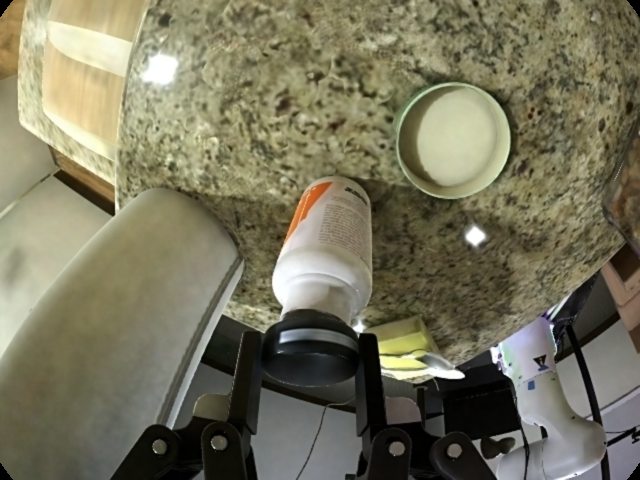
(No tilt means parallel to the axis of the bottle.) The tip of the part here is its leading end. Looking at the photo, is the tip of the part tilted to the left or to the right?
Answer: To the left.
